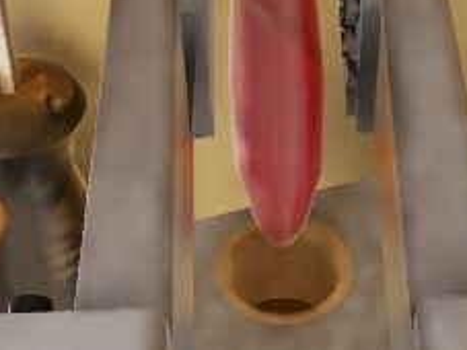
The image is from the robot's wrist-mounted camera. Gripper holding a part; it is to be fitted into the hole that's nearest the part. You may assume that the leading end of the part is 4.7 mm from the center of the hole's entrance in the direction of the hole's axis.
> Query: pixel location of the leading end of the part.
(281, 239)
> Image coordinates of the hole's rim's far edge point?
(283, 223)
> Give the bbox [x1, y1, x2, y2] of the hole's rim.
[225, 223, 341, 314]
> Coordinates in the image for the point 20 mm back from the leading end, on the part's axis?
(278, 150)
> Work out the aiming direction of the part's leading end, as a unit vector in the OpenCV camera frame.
[0.05, 0.76, 0.65]
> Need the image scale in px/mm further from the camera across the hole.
4.6
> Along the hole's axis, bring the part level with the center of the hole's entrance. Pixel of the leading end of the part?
(282, 257)
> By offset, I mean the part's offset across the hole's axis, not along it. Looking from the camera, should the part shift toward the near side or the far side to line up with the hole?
Near side
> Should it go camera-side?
Yes.
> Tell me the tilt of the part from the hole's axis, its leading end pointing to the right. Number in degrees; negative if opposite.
1
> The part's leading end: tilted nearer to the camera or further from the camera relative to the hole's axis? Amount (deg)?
nearer, 4°
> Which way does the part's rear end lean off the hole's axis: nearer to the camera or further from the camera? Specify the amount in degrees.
further, 4°
